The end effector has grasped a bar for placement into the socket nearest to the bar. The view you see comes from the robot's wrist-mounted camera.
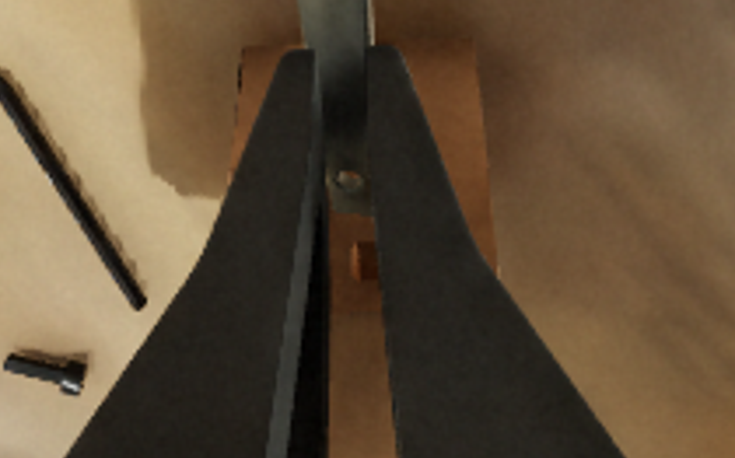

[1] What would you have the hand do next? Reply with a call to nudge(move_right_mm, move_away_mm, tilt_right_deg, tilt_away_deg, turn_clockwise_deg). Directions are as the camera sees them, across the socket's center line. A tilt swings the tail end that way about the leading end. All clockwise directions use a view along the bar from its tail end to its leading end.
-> nudge(4.2, -1.6, 1, 0, -13)
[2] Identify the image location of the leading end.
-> (358, 209)
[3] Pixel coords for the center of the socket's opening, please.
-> (398, 259)
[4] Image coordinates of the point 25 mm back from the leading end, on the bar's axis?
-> (339, 32)
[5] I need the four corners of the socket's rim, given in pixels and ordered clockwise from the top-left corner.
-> (351, 242), (444, 238), (447, 277), (351, 281)
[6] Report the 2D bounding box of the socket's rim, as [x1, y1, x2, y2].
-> [351, 238, 447, 281]
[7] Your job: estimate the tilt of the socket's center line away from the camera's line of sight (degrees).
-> 44°
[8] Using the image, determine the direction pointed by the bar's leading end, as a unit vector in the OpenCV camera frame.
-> [0.07, 0.82, 0.57]
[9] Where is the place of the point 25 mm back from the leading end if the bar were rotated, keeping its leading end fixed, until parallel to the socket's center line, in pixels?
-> (344, 30)
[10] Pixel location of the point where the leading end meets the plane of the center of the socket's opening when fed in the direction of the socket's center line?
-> (361, 252)
